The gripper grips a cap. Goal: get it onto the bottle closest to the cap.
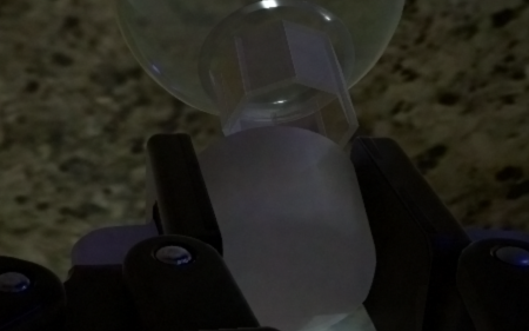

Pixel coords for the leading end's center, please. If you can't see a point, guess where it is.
[266, 191]
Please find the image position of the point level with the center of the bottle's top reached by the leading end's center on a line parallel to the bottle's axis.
[254, 128]
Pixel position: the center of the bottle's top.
[290, 128]
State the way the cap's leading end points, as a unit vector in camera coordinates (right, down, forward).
[0.04, -0.62, 0.78]
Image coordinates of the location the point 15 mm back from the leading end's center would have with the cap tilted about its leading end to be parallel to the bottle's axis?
[281, 263]
